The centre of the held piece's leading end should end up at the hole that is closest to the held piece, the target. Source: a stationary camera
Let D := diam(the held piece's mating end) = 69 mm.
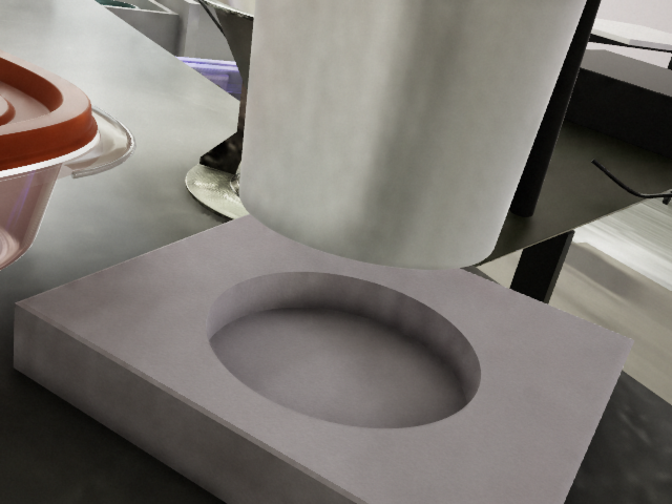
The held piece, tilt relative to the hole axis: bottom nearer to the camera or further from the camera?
Nearer
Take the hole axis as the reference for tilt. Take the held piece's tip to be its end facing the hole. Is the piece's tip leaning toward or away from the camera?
It's leaning toward the camera.
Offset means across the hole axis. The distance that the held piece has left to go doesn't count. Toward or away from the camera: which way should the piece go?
Toward the camera
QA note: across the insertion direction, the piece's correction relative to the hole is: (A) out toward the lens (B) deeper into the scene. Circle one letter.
A
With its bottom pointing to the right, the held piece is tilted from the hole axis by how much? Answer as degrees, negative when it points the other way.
+1
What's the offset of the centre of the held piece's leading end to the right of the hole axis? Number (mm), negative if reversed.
-1.9
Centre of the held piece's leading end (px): (365, 219)
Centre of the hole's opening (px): (345, 337)
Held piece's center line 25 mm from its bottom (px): (386, 126)
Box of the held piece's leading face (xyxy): [238, 178, 491, 273]
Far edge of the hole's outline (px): (358, 278)
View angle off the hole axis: 59°
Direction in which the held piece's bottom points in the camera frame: [-0.20, 0.92, 0.35]
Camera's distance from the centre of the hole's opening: 19.8 cm
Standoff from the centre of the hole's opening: 31.3 mm
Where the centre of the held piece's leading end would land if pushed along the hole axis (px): (342, 320)
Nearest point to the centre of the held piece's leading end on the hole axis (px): (370, 232)
